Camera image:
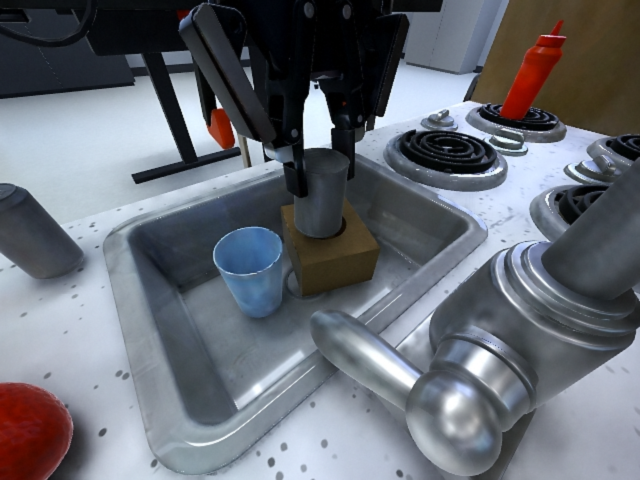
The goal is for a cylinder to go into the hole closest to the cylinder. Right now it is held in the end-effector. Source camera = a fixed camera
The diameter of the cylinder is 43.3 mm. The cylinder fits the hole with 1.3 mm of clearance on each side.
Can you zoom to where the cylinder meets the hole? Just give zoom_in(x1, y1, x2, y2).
zoom_in(210, 110, 380, 280)
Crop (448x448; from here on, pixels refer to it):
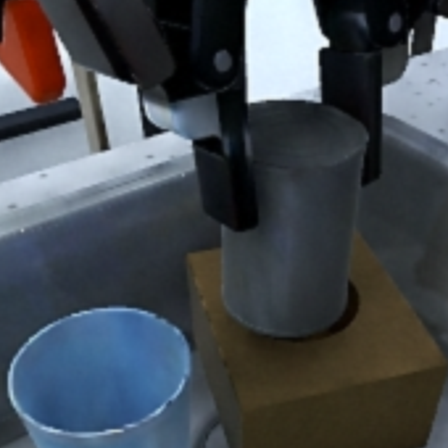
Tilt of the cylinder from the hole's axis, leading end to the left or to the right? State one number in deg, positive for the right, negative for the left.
-1
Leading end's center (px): (284, 295)
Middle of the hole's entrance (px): (296, 297)
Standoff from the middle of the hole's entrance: 6 mm
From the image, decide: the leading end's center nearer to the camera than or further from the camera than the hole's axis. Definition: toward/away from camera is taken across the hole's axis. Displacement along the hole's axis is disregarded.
Nearer
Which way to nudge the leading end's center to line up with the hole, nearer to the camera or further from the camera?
Further
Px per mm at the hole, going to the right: 2.8
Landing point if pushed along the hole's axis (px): (284, 307)
